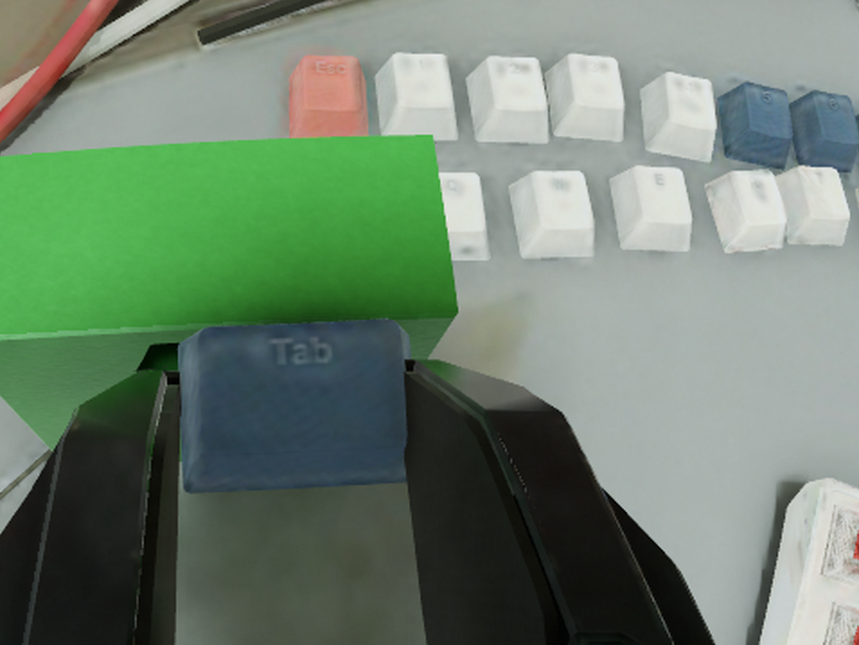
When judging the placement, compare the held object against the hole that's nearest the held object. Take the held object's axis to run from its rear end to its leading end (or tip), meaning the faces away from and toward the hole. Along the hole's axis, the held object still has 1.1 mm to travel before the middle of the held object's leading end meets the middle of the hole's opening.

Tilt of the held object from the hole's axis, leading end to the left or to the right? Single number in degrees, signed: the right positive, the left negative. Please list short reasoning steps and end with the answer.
Leading end at (296, 326)
10 mm back along its center line: (301, 411)
If it were straight, that would be at (302, 410)
The difference has a component of 0.5 px to the left
At about 8.9 px/mm, that's 0.5 / 8.9 = 0.1 mm
Its rear end leans asin(0.1 / 10) = 1° that way, so its leading end points to the right
Answer: 1

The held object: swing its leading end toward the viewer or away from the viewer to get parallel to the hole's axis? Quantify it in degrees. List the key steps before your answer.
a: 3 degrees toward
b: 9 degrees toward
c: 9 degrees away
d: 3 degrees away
If it were straight, the held object would be seen about 72° from end-on
It's seen about 75° from end-on
Its rear end leans 75 - 72 = 3° away from the viewer, so its leading end points toward the viewer
Answer: d

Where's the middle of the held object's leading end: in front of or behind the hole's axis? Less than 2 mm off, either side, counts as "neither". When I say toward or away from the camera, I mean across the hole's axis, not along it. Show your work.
Leading end at (296, 326), hole at (250, 353)
Gap along the axis ≈ 1.1 mm
Pushed straight in, it lands at (295, 316)
Its miss has a component of 33.9 px toward the viewer
Scale that way ≈ 2.51 px/mm
Offset = 33.9 / 2.51 = 13.5 mm
Answer: in front

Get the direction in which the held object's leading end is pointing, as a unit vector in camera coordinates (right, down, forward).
[-0.04, -0.98, 0.19]

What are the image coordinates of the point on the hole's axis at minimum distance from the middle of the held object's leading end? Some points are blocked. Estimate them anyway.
(250, 362)
